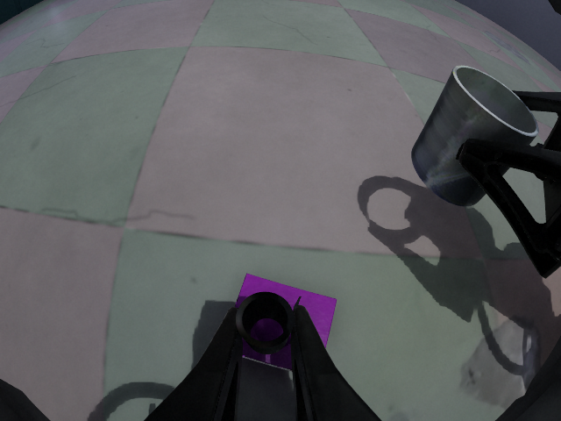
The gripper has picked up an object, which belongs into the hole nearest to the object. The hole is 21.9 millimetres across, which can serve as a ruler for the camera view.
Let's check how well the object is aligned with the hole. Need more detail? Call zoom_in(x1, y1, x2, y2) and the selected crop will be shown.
zoom_in(200, 270, 320, 390)
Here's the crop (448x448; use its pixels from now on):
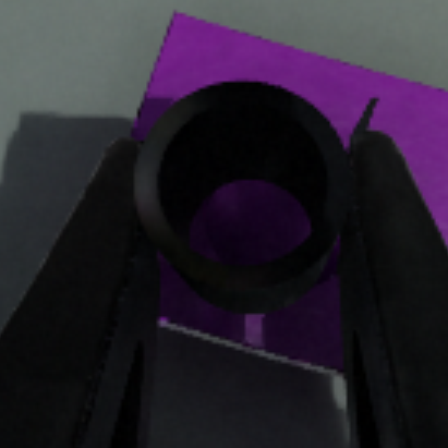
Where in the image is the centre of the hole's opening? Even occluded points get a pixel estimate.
[285, 210]
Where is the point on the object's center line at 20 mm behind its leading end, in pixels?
[246, 211]
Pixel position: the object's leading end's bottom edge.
[249, 315]
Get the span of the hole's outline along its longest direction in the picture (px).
166 px
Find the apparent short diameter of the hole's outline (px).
159 px
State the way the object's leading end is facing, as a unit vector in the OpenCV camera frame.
[-0.03, 0.54, 0.84]
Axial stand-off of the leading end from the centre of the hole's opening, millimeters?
Unclear when looking along the axis: probably 5 to 20 mm. A side view would settle it.
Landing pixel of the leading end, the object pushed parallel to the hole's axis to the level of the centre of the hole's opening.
[246, 254]
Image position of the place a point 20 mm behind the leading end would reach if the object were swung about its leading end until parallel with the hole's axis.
[257, 214]
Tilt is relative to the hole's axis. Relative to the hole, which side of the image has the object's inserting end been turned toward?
Right
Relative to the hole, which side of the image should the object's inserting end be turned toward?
Left
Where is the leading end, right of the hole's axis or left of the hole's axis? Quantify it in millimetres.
Left, 5.1 mm
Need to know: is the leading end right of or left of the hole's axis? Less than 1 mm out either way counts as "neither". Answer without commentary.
Left
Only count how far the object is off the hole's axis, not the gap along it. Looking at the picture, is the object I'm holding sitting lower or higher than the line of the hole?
lower
